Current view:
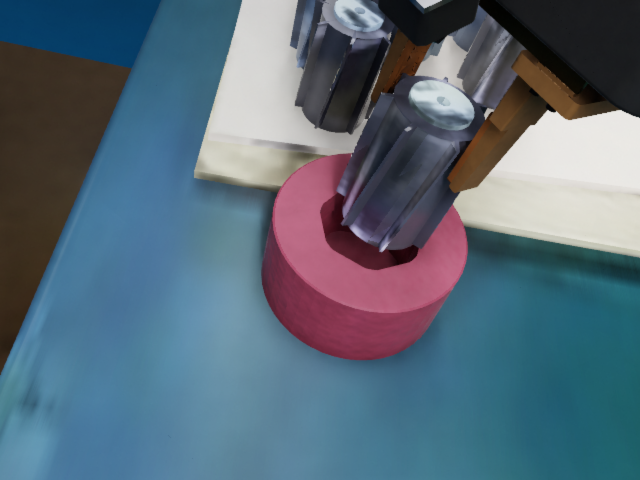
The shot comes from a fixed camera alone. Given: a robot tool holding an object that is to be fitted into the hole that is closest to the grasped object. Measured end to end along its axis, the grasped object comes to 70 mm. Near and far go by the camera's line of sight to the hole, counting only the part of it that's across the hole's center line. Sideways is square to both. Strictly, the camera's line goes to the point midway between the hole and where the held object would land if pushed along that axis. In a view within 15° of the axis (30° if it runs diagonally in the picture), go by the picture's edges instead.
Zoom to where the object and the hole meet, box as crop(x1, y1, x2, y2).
crop(230, 70, 510, 350)
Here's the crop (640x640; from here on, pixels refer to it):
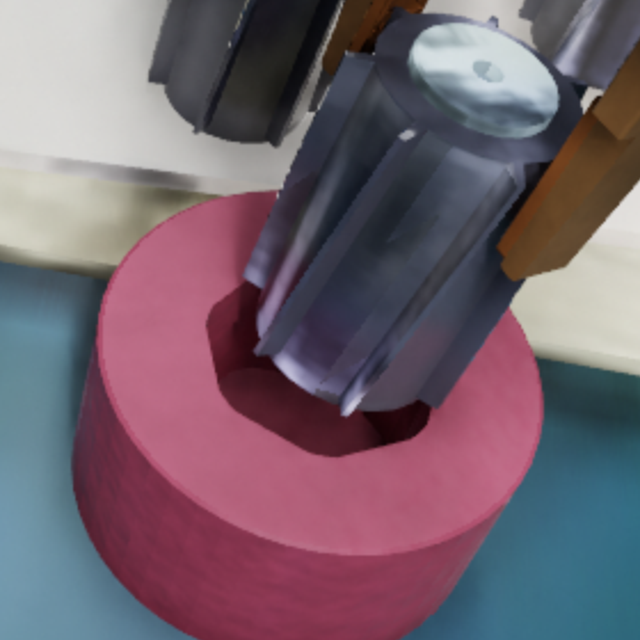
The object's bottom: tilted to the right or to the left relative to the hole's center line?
Left
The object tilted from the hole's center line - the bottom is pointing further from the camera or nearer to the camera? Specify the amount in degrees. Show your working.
If it were straight, the object would be seen about 42° from end-on
It's seen about 48° from end-on
Its top leans 48 - 42 = 6° further from the camera, so its bottom points nearer to the camera
So: Nearer, 6°
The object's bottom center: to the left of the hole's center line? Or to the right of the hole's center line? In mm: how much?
Right, 2.8 mm
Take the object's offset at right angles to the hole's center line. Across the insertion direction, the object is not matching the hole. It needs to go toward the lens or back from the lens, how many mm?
Toward the lens, 4.9 mm.
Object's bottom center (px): (347, 336)
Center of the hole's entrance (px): (324, 355)
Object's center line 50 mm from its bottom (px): (442, 157)
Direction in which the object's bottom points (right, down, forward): [-0.28, 0.63, 0.72]
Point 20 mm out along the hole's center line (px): (349, 293)
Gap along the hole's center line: 2.5 mm
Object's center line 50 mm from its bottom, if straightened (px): (418, 165)
